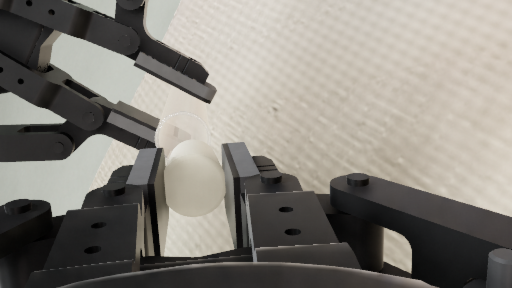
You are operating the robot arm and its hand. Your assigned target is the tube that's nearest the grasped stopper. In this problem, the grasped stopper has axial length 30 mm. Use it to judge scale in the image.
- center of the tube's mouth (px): [183, 139]
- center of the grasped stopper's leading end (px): [193, 161]
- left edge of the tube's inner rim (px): [158, 139]
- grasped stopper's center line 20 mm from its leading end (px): [193, 177]
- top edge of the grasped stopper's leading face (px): [192, 138]
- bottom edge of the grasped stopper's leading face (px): [193, 184]
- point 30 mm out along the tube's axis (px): [181, 160]
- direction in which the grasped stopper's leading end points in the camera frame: [-0.12, -0.21, 0.97]
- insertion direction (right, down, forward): [-0.11, -0.23, 0.97]
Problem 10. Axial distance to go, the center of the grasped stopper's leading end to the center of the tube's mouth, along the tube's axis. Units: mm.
Unclear when looking along the axis: probably 3 to 23 mm. A look from the side would settle it.
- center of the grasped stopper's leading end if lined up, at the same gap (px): [182, 146]
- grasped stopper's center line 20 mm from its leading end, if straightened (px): [192, 178]
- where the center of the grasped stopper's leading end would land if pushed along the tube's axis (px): [193, 153]
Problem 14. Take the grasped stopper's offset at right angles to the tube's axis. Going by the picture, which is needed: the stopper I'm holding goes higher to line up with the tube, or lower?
higher
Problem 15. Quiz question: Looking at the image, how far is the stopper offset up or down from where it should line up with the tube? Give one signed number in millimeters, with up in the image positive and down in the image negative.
-6 mm
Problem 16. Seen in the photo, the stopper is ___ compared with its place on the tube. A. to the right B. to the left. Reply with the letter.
A
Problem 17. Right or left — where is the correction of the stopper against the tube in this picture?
Left
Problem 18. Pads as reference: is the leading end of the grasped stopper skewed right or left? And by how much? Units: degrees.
0 deg
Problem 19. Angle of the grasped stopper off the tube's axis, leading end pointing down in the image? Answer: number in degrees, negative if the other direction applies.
1
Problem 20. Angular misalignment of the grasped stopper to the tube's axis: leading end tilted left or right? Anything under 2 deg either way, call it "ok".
ok
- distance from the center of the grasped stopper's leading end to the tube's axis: 7 mm
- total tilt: 1 deg
